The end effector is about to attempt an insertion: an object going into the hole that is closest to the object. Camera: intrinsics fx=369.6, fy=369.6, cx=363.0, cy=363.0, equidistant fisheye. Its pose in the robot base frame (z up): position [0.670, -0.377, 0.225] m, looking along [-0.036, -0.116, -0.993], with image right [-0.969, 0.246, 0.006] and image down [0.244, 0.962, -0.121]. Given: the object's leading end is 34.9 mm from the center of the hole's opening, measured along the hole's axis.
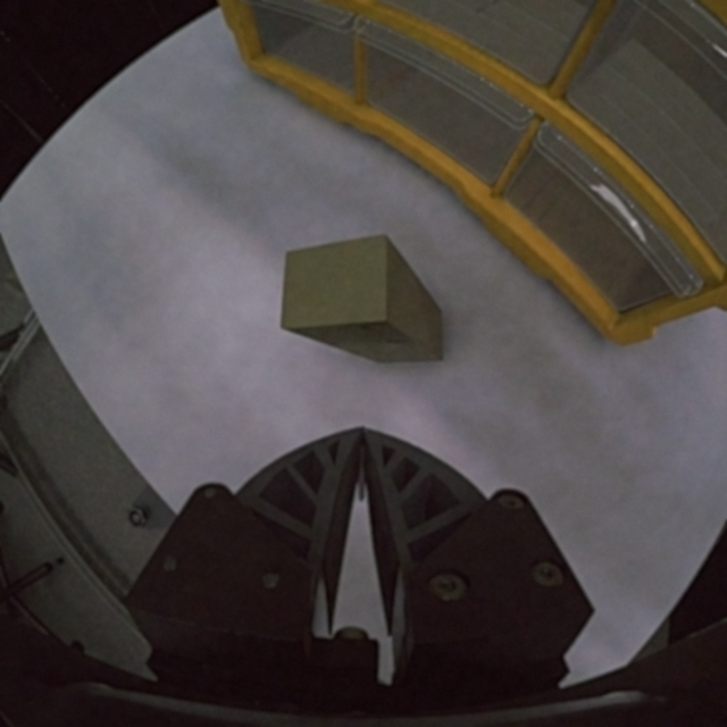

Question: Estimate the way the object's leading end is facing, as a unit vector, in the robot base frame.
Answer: [-0.27, -0.96, 0.00]
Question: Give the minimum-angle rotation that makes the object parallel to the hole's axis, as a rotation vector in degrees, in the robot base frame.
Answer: [0, 0, 0]
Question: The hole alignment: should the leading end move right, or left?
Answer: Right
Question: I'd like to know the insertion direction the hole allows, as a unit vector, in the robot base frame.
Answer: [-0.26, -0.96, 0.00]
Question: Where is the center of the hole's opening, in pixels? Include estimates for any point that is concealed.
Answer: (372, 327)
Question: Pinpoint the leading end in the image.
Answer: (362, 429)
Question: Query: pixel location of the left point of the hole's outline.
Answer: (359, 327)
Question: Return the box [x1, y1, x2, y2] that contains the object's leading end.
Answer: [354, 429, 371, 430]
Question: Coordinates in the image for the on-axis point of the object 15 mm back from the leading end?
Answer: (361, 473)
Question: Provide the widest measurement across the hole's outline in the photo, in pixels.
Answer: 25
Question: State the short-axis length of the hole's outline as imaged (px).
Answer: 5
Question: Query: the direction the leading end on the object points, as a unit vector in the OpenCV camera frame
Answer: [0.02, -0.99, 0.12]
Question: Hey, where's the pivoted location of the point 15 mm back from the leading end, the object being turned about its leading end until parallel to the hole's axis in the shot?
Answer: (362, 473)
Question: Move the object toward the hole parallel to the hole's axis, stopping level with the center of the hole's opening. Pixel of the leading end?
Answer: (364, 326)
